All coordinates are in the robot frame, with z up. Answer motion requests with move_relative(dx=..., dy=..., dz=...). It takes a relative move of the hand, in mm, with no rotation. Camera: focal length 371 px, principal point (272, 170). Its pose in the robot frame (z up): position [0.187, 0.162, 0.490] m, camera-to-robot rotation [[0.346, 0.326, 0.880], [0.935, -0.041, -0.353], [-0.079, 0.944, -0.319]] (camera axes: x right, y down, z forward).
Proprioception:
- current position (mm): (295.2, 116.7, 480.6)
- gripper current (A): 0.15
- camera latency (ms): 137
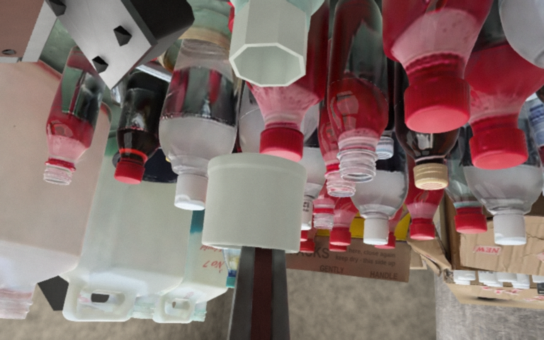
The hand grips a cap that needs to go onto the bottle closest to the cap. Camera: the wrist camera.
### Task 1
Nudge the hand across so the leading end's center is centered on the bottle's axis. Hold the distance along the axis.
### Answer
move_relative(dx=-5.7, dy=2.5, dz=0.0)
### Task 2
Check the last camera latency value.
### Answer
137 ms
